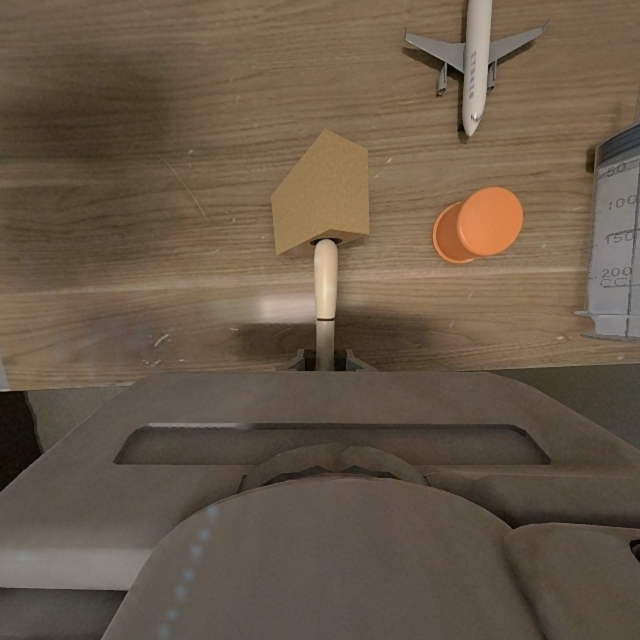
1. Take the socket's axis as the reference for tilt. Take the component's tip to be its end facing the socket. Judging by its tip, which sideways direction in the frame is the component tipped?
Right
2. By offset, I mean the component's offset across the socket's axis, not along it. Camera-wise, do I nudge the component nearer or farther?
farther
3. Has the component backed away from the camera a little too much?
No
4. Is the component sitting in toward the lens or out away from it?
in
